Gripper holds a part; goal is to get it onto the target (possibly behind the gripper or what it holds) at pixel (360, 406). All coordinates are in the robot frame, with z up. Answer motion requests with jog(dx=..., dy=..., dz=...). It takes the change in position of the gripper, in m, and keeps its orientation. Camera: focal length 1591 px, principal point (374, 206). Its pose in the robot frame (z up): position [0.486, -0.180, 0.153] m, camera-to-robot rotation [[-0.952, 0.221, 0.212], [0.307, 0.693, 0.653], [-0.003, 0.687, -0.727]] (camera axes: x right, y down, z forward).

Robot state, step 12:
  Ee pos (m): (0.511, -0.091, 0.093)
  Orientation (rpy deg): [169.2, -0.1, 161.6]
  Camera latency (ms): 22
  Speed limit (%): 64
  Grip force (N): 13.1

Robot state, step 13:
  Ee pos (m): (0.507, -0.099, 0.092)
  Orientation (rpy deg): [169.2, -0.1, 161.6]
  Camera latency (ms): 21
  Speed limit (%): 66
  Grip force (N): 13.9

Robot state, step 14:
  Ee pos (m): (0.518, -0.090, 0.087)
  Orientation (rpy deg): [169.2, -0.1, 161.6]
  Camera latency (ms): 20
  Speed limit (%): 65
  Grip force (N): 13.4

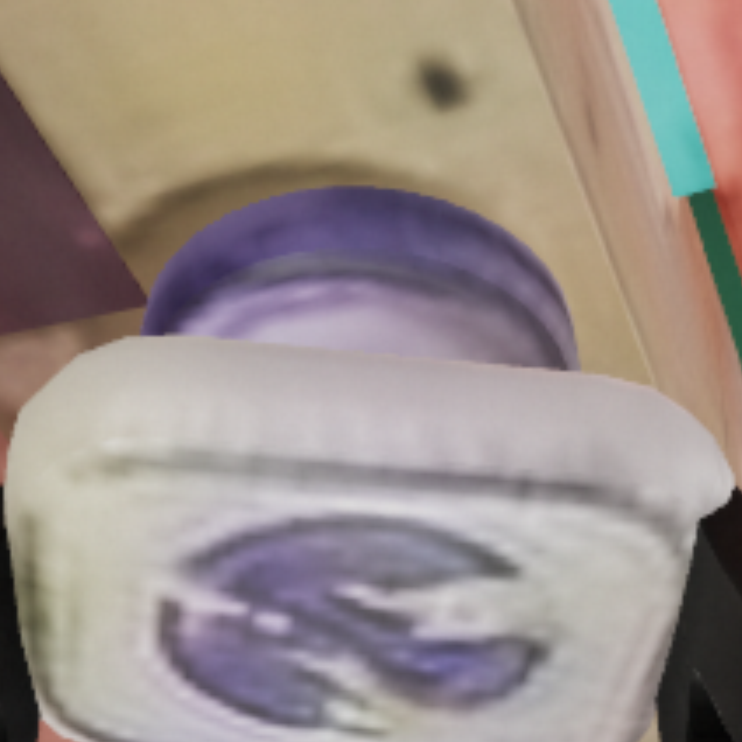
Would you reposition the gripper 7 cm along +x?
jog(dx=0.070, dy=0.000, dz=0.000)
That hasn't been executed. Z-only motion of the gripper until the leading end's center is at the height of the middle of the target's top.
jog(dx=0.000, dy=0.000, dz=-0.013)
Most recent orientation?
[169.2, -0.1, 161.6]
